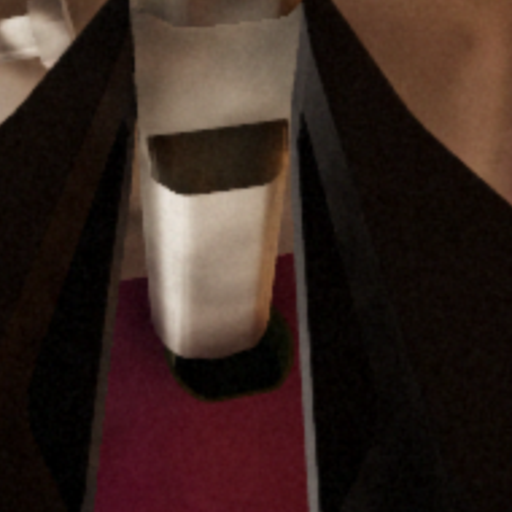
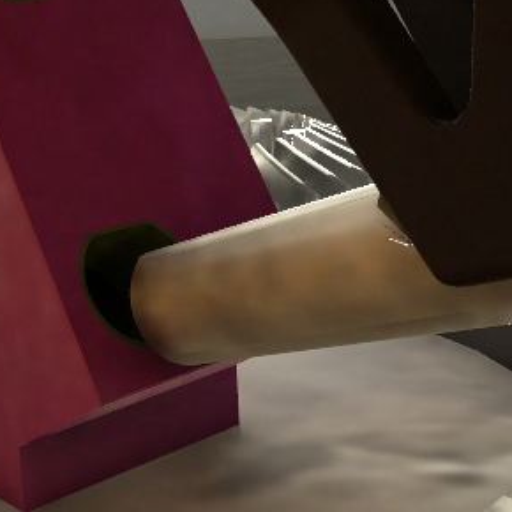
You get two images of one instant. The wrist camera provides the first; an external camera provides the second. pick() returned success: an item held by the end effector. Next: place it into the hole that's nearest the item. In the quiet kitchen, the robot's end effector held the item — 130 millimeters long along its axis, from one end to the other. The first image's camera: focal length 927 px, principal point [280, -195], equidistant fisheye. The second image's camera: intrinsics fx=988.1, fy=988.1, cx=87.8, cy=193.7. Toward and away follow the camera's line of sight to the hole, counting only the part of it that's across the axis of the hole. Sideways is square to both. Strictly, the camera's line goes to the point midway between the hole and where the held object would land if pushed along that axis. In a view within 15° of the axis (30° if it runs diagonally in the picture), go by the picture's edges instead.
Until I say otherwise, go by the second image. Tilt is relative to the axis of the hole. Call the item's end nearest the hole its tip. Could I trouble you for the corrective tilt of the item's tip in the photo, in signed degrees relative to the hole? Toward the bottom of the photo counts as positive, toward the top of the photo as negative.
+10°

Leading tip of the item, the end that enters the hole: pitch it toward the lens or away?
Toward the lens

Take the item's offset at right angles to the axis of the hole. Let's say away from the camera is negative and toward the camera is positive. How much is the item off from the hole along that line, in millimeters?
-1 mm

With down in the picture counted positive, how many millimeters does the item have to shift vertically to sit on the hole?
-6 mm

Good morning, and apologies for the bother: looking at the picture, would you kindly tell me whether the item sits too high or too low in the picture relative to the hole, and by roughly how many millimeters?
Too low, by 6 mm
